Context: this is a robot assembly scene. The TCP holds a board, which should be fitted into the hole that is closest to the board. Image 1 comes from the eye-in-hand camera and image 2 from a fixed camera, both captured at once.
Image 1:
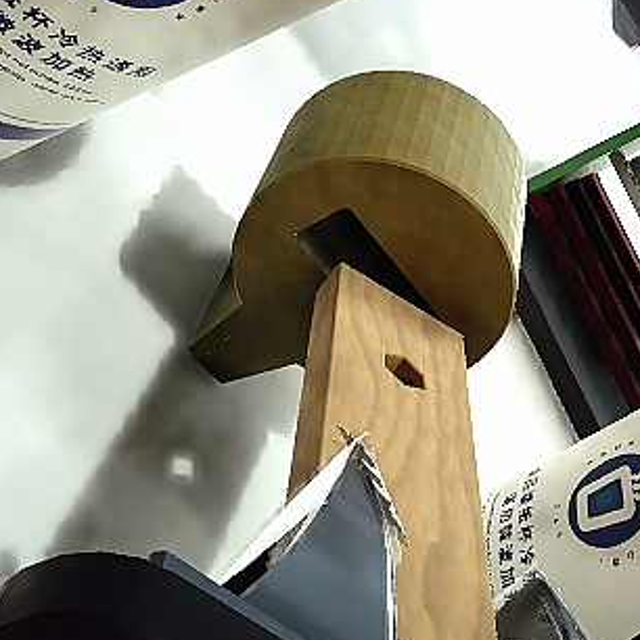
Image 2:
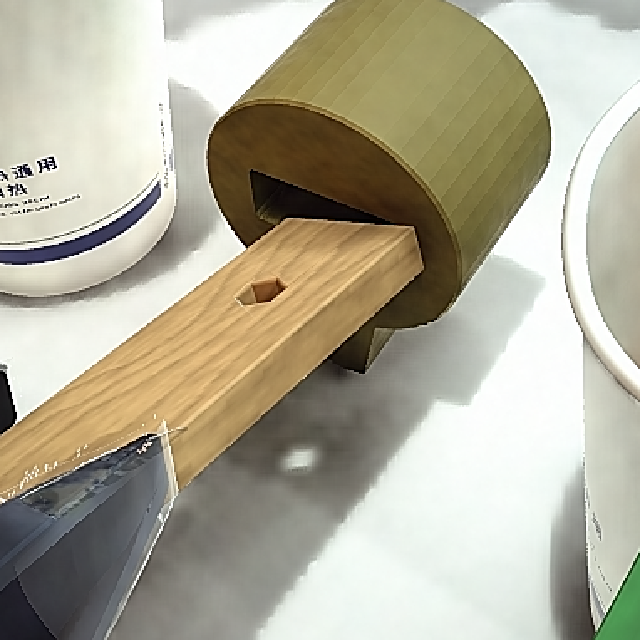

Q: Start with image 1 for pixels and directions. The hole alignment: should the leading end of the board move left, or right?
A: left
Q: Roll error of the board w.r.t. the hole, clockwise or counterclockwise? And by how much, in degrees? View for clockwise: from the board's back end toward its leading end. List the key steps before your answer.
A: Across its leading end, its midline runs from [327, 276] to [451, 351]
Matched to the hole, that would run from [346, 259] to [432, 367]
So it's rolled about 20° counterclockwise
So: 20° counterclockwise
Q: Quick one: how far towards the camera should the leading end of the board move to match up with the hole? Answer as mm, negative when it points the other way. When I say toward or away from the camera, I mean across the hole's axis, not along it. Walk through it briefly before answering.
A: Image 1: leading end at [390, 314], hole at [372, 283]
Image 2: leading end at [354, 241], hole at [326, 221]
Let g be the gap along the axis, d the offset away from image 1's camera, and s the offset to the right in image 1
s ≈ 4.4 mm
In image 1 it looks 4.4 mm out along the axis: 0.61 g + 0.79 d - 0.02 s = 4.4
In image 2 it looks 5.6 mm across the axis (right is positive): 0.95 d + 0.32 s = 5.6
Solving: g = 1.6 mm, d = 4.4 mm
So: 4.4
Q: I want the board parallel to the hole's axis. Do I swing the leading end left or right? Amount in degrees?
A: 6° right
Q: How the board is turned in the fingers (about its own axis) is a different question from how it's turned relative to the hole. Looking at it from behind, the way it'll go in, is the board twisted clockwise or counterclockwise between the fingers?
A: counterclockwise
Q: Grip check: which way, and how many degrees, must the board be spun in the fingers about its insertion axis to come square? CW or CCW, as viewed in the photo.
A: CW 7°
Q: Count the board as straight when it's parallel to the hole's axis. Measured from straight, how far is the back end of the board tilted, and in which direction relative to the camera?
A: 12°, toward the camera
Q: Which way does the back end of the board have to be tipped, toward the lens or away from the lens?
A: Away from the lens
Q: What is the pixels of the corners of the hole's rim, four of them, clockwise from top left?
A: [292, 235], [347, 205], [449, 329], [395, 355]
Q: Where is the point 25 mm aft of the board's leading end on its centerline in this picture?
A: [389, 392]
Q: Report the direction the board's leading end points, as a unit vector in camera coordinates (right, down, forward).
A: [-0.06, -0.41, 0.91]
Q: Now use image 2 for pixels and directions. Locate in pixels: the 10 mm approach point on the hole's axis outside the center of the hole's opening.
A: [294, 260]
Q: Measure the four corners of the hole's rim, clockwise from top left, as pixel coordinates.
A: [248, 168], [404, 227], [406, 277], [256, 217]
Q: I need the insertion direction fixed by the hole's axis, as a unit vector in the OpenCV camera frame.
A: [0.57, -0.64, 0.52]
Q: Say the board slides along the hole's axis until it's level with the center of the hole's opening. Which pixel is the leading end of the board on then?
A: [358, 236]
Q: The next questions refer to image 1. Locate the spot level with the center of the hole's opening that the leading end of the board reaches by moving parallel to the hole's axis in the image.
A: [391, 309]
